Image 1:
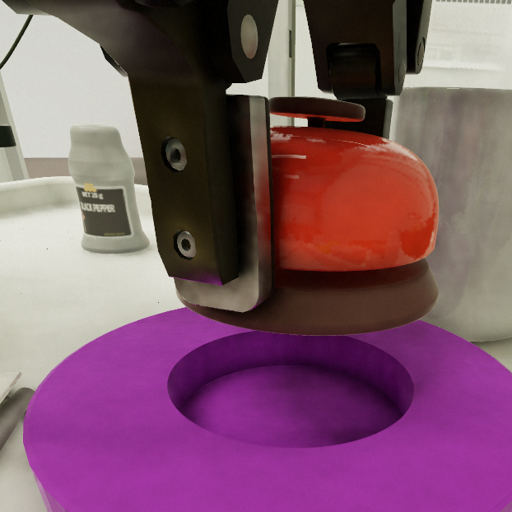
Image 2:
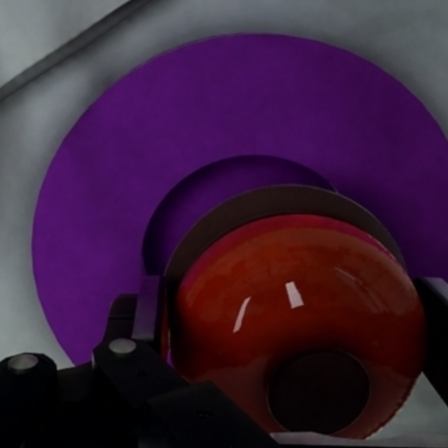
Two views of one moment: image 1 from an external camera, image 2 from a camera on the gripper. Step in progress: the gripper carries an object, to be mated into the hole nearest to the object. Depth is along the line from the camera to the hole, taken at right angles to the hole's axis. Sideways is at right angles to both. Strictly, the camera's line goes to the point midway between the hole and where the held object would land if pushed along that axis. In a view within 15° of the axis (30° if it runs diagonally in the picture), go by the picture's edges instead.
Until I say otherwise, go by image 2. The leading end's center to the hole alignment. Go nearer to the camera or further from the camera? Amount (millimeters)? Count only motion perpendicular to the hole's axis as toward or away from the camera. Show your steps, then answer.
Image 2: leading end at (280, 303), hole at (249, 264)
Image 1: leading end at (307, 289), hole at (292, 376)
Let g be the gap along the axis, d the offset away from image 2's camera, and s the offset to the right in image 2
s ≈ 5.1 mm
In image 2 it looks 13.4 mm out along the axis: 0.42 g + 0.91 d - 0.03 s = 13.4
In image 1 it looks 24.3 mm out along the axis: 0.88 g - 0.05 d + 0.47 s = 24.3
Solving: g = 25.1 mm, d = 3.3 mm
So: 3.3 mm nearer
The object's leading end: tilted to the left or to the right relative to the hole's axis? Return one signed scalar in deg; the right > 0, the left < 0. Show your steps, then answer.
Leading end at (280, 303)
30 mm back along its center line: (303, 359)
If it were straight, that would be at (302, 361)
The difference has a component of 1.7 px to the right
At about 4.19 px/mm, that's 1.7 / 4.19 = 0.4 mm
Its tail end leans asin(0.4 / 30) = 1° that way, so its leading end points to the left
So: -1
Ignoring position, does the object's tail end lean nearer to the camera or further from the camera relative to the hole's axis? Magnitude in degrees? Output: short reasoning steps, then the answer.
Leading end at (280, 303)
30 mm back along its center line: (303, 359)
If it were straight, that would be at (302, 361)
The difference has a component of 1.0 px nearer to the camera
At about 3.52 px/mm, that's 1.0 / 3.52 = 0.3 mm
Its tail end leans asin(0.3 / 30) = 1° that way, so its leading end points further from the camera
So: 1° nearer
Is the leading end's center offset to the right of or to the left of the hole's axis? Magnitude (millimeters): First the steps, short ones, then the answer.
Leading end at (280, 303), hole at (249, 264)
Gap along the axis ≈ 25.1 mm
Pushed straight in, it lands at (267, 268)
Its miss has a component of 15.5 px to the right
Scale that way ≈ 3.07 px/mm
Offset = 15.5 / 3.07 = 5.0 mm
So: 5.0 mm right
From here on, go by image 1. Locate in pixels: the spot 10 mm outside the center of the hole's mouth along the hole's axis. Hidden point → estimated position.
(293, 345)
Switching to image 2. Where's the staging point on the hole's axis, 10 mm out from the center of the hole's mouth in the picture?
(253, 277)
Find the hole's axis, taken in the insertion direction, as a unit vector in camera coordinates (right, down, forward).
[0.00, -0.36, 0.93]
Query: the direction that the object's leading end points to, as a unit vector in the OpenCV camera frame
[-0.01, -0.35, 0.94]
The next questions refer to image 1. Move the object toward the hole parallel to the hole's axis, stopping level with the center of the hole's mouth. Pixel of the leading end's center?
(305, 369)
